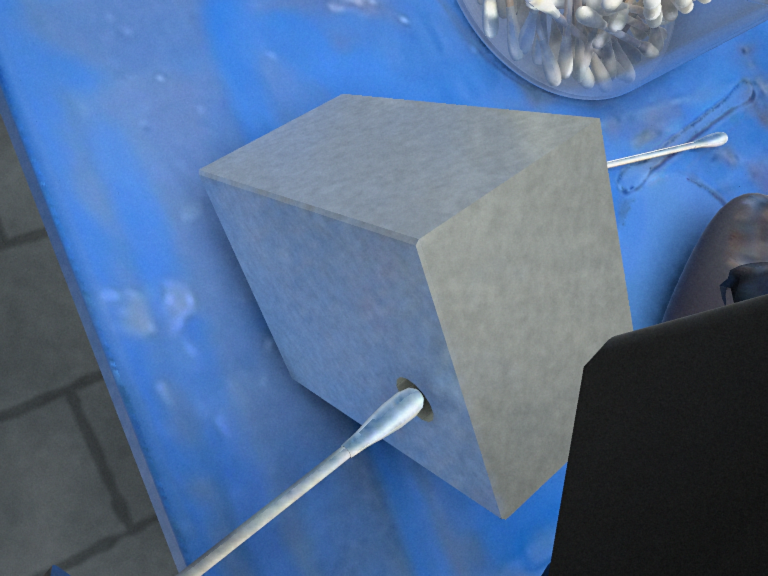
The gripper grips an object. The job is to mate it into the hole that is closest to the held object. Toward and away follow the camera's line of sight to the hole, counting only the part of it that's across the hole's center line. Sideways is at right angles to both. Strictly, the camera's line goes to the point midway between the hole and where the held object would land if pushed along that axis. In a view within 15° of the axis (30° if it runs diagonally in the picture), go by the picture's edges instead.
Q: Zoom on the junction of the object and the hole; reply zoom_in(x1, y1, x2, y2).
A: zoom_in(250, 270, 520, 540)
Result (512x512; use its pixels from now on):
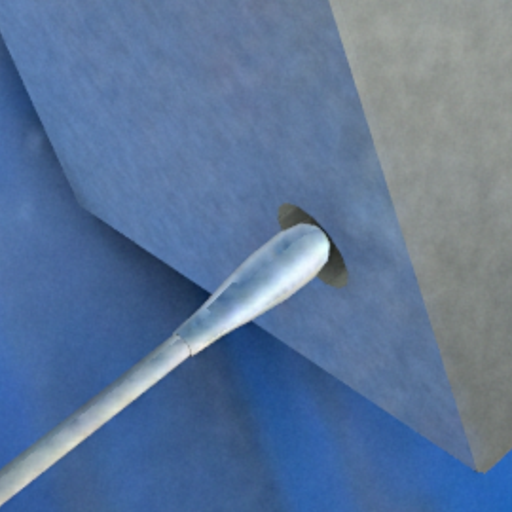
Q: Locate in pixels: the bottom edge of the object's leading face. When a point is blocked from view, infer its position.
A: (336,254)
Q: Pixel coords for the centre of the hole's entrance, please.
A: (312,245)
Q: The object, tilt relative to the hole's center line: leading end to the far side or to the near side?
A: Far side
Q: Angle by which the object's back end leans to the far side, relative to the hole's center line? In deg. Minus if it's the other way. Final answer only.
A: -3
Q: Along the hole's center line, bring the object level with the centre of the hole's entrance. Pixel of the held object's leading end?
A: (342,218)
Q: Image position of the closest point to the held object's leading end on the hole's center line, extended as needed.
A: (292,261)
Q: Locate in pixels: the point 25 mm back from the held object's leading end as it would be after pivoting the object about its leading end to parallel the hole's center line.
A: (75,429)
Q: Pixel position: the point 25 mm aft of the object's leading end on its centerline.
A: (78,427)
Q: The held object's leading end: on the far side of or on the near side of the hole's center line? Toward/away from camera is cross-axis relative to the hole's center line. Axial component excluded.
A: Near side
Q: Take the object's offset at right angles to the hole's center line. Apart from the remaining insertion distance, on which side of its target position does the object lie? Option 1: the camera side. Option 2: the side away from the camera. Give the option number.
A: 1
